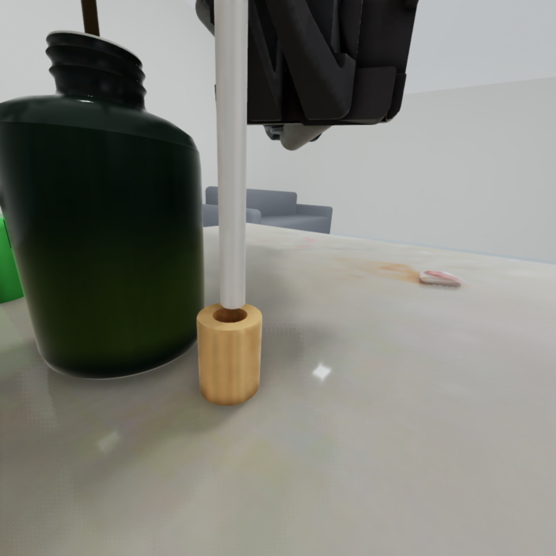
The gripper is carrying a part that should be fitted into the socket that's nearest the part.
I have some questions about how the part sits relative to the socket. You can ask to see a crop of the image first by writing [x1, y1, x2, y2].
[170, 210, 320, 360]
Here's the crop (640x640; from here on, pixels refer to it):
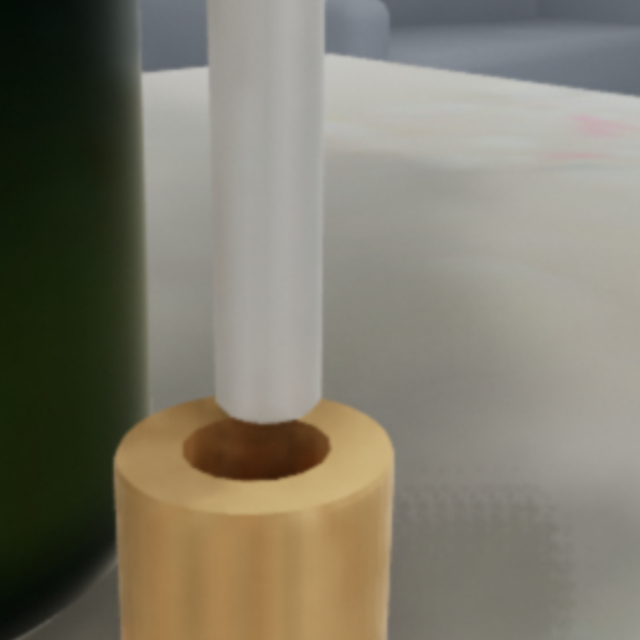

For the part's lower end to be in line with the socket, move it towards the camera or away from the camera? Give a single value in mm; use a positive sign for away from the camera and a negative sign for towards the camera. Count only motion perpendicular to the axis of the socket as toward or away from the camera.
-1.6

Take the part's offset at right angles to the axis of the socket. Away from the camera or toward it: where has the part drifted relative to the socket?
Away from it

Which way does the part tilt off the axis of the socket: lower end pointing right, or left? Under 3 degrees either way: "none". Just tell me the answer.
none

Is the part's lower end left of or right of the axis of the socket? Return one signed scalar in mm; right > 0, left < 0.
0.8

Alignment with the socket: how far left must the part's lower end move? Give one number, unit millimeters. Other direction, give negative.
0.8

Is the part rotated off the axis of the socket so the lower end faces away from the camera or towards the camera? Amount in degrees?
0.3 degrees towards
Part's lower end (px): [268, 404]
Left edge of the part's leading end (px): [214, 406]
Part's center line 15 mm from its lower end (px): [267, 214]
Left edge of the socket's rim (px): [181, 448]
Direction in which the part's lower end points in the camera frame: [-0.05, 0.95, 0.31]
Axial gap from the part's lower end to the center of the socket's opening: 2.7 mm
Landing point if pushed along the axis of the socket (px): [268, 436]
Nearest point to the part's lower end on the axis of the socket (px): [257, 413]
